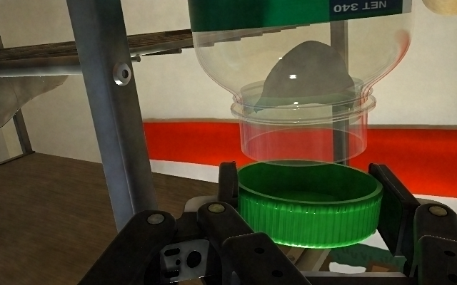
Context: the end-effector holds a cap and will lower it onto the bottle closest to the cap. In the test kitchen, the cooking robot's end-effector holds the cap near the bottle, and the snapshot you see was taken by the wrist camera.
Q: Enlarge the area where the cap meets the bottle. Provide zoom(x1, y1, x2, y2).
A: zoom(160, 35, 410, 285)
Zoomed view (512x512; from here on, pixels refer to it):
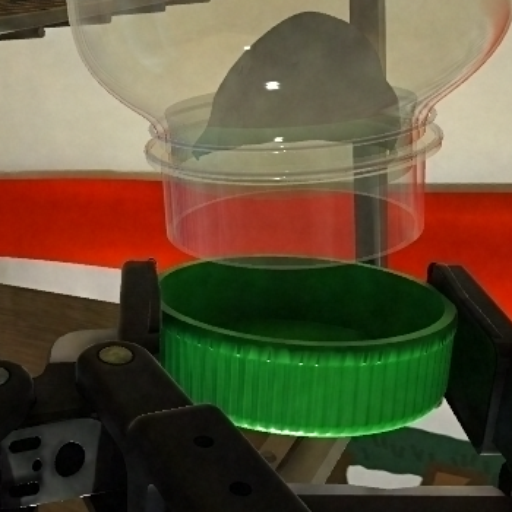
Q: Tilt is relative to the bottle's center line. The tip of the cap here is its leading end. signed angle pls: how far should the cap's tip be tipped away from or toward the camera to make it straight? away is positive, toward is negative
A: -7°
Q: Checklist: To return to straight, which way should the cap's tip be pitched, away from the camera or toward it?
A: The tip should be pitched 7° toward the camera.
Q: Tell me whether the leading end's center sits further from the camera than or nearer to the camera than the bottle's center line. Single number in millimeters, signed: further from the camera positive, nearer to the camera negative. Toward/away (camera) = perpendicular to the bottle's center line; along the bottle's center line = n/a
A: -6.7
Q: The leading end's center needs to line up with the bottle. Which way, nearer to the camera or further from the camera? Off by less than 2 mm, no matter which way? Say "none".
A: further
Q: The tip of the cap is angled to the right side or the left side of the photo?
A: It is angled to the right side.
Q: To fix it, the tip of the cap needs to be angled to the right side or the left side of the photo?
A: It needs to be angled to the left side.
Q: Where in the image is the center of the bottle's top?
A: [291, 224]
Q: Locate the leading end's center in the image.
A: [296, 291]
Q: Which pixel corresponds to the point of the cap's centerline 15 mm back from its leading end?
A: [292, 363]
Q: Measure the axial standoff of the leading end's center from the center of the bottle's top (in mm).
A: 11.9 mm
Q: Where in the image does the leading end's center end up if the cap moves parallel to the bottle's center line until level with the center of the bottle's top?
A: [294, 235]
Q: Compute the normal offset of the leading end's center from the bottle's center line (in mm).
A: 6.7 mm
